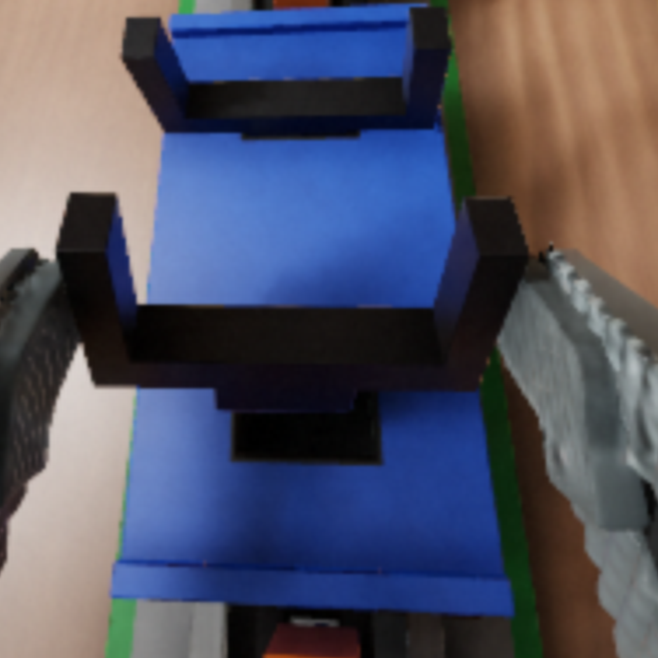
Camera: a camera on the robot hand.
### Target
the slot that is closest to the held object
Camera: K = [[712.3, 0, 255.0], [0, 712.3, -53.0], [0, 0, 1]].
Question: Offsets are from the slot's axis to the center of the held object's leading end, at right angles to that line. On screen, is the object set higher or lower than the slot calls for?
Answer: higher
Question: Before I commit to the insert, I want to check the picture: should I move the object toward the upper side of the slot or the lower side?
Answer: Move it toward the lower side in the picture.
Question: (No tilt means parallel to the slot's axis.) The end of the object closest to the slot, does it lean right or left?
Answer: It leans left.
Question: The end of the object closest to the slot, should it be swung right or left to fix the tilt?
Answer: It should be swung right.
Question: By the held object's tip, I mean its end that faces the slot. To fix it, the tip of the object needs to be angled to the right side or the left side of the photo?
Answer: It needs to be angled to the right side.
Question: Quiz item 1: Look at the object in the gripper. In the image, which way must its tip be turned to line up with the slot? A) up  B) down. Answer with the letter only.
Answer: A
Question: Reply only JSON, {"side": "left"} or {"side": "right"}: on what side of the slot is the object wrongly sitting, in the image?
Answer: {"side": "left"}
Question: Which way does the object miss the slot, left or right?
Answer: left
